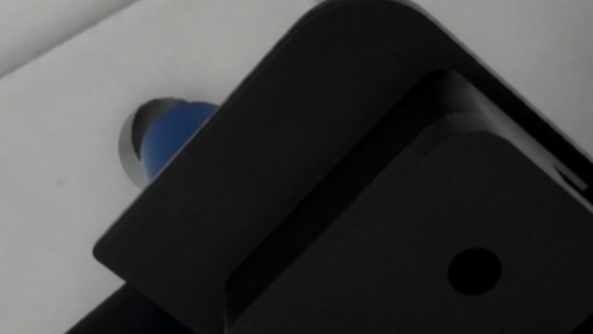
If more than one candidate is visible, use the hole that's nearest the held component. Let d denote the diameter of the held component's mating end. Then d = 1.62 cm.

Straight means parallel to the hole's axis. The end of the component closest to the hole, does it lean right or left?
It leans left.

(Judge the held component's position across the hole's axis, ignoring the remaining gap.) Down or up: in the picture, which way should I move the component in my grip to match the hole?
down

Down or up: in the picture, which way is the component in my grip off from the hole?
up

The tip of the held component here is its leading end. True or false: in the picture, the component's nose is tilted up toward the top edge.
True

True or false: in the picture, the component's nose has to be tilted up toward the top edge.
False

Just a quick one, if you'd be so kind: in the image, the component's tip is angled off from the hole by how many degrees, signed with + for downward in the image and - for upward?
-19.8°

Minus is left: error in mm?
4.8 mm
